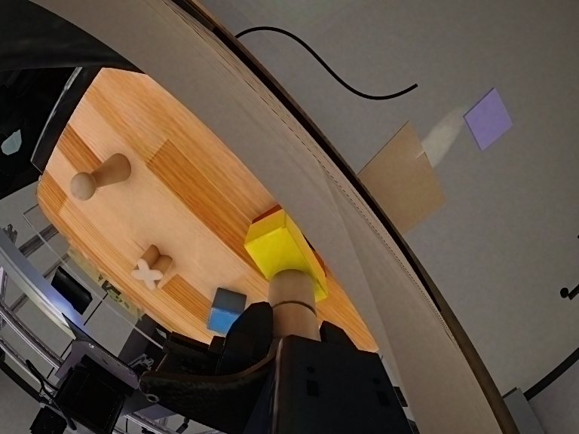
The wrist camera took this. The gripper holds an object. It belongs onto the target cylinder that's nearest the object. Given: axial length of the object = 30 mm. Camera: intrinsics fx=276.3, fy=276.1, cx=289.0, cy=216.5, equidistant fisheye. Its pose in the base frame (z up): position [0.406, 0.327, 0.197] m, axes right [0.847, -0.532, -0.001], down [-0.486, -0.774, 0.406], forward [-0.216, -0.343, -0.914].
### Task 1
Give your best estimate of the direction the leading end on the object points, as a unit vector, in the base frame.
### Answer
[-0.12, -0.22, -0.97]
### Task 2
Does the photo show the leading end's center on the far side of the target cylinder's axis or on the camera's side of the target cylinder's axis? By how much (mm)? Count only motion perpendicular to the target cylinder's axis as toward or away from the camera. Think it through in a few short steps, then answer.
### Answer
Leading end at (291, 326), target cylinder at (291, 319)
Gap along the axis ≈ 5.2 mm
Pushed straight on, it lands at (291, 319)
Its miss has a component of 0.1 px away from the camera
Scale that way ≈ 1.25 px/mm
Offset = 0.1 / 1.25 = 0.1 mm
=> Far side, 0.1 mm
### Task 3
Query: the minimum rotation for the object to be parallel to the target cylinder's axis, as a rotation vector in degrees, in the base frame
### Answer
[13, -7, 0]
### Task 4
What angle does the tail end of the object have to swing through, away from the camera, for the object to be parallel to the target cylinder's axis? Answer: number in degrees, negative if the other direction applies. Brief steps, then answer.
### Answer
If it were straight, the object would be seen about 47° from end-on
It's seen about 32° from end-on
Its tail end leans 47 - 32 = 15° towards the camera, so its leading end points away from the camera
=> +15
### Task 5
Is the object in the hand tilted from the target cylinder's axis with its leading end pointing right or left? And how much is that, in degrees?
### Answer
Right, 1°
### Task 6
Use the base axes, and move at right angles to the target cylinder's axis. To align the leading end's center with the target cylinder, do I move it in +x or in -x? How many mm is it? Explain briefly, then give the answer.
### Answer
Move right ≈ 0.2 mm, along [0.85, -0.52, 0.00]
Move away from the camera ≈ -0.1 mm, along [-0.52, -0.85, 0.00]
x: 0.2 × 0.85 + -0.1 × -0.52 = 0.2 mm
=> +x, 0.2 mm
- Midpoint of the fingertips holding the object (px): (291, 330)
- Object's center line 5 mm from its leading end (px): (291, 331)
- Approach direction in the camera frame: [0.00, -0.41, 0.91]
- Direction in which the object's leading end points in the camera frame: [0.01, -0.16, 0.99]
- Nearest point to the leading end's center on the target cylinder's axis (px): (291, 326)
